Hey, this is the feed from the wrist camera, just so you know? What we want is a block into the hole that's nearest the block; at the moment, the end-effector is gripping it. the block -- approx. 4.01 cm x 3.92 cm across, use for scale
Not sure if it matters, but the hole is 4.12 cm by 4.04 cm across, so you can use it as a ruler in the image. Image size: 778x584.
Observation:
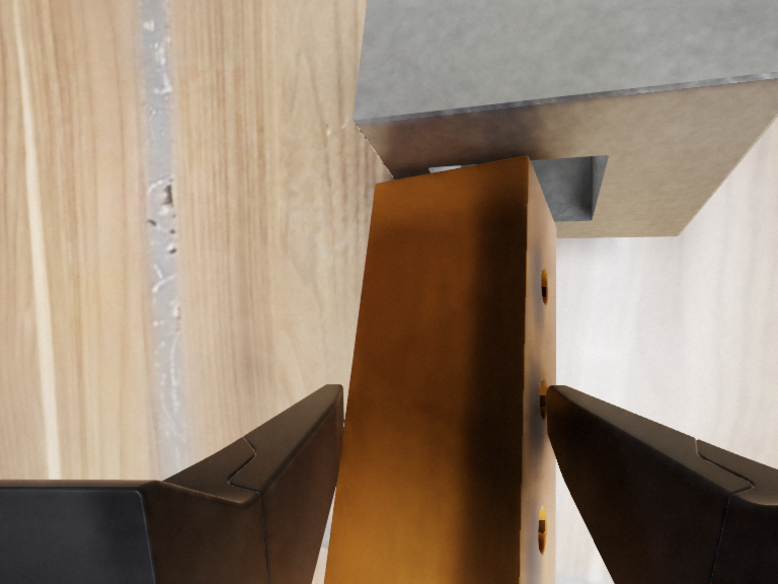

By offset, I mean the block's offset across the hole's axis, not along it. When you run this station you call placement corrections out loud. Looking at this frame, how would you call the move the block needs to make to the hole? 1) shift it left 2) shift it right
2

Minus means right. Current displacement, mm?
13 mm

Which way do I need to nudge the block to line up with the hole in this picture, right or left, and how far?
Right, 13 mm

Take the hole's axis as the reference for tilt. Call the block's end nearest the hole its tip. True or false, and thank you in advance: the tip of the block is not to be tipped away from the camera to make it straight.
True

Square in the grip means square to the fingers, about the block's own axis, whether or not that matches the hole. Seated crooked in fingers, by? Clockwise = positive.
-28°

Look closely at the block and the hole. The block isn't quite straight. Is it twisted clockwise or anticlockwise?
anticlockwise

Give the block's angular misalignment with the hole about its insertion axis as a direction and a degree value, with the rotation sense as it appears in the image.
anticlockwise 10 deg

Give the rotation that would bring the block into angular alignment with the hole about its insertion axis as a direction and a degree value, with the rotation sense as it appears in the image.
clockwise 10 deg
